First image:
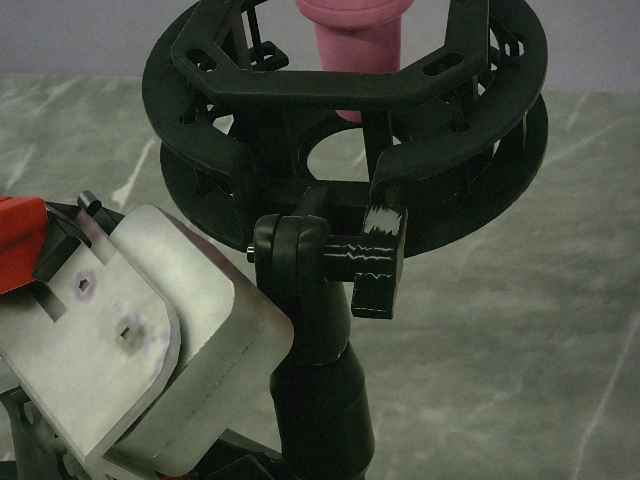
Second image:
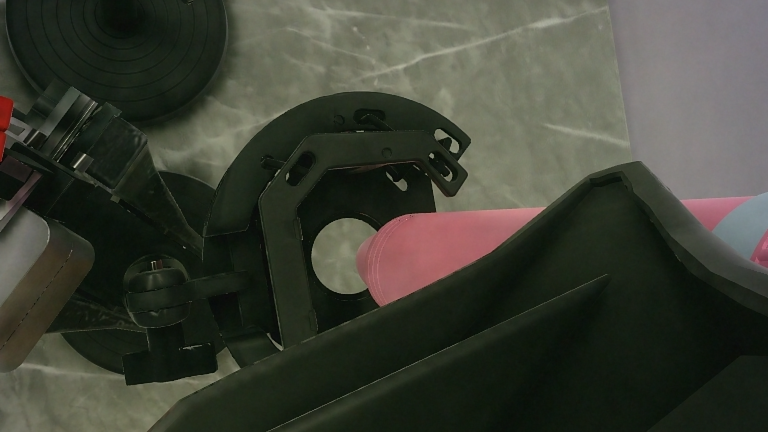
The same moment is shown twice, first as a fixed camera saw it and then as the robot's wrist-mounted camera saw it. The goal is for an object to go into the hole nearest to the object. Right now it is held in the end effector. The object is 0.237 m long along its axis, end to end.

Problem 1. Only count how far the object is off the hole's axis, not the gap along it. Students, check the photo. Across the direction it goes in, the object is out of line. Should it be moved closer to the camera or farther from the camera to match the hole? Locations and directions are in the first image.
Closer
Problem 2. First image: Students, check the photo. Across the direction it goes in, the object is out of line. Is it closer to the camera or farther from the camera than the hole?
Farther
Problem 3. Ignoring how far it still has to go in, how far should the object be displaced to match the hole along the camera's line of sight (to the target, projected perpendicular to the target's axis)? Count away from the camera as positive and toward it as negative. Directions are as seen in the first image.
-6 mm
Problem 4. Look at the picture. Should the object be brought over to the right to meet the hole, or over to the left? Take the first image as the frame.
left
